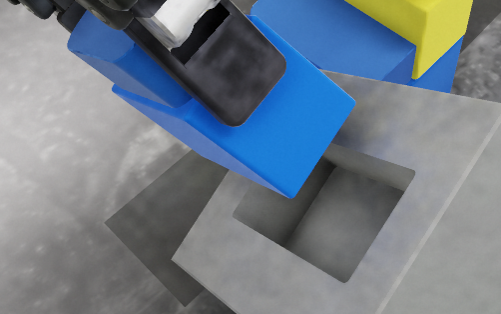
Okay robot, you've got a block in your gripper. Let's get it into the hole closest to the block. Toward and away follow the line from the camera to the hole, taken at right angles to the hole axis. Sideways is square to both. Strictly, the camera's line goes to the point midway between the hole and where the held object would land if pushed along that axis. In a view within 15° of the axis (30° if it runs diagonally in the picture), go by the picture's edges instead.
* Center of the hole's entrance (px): (313,196)
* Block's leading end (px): (270,131)
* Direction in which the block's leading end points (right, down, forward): [0.73, 0.52, 0.44]
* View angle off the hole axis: 56°
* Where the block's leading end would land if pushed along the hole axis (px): (290,146)
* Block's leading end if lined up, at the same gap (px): (291,180)
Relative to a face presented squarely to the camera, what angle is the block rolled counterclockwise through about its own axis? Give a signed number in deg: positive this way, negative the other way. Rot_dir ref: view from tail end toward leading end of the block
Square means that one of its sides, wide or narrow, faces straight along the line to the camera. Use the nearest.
9
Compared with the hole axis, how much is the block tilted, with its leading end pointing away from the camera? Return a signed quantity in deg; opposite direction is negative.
-1
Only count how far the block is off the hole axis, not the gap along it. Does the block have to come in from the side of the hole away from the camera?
Yes
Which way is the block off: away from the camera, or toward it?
away
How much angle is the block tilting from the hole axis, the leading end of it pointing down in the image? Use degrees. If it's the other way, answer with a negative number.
1
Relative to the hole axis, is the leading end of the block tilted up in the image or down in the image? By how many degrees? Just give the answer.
1° down
